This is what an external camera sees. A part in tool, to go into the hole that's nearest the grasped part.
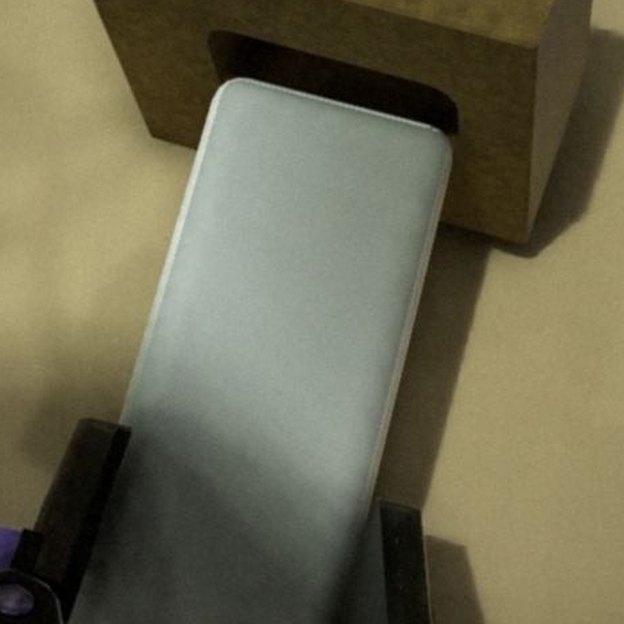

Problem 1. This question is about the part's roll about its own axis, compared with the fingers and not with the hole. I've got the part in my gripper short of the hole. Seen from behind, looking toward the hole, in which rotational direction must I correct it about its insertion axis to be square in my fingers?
Clockwise

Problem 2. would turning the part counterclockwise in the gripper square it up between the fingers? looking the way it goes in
no

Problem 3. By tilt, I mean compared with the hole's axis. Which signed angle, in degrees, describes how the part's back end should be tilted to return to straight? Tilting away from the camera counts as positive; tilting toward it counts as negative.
-7°

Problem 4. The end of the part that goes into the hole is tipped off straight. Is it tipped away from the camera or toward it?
toward

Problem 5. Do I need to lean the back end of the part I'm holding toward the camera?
Yes.

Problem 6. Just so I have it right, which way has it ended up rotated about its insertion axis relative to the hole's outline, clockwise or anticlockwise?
Clockwise

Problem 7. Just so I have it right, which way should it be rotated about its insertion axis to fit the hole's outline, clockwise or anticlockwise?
Anticlockwise

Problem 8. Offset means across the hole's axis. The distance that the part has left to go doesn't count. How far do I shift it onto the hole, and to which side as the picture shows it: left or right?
1.9 mm to the left

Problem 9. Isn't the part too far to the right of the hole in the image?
Yes

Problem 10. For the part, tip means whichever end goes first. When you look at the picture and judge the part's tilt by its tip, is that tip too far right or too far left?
The tip is too far left.

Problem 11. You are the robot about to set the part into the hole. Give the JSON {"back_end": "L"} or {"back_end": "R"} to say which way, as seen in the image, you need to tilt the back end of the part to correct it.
{"back_end": "L"}

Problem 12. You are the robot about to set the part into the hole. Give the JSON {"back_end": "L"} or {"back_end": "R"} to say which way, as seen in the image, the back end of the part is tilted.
{"back_end": "R"}

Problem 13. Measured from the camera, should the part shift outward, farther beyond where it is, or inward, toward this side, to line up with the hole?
Inward
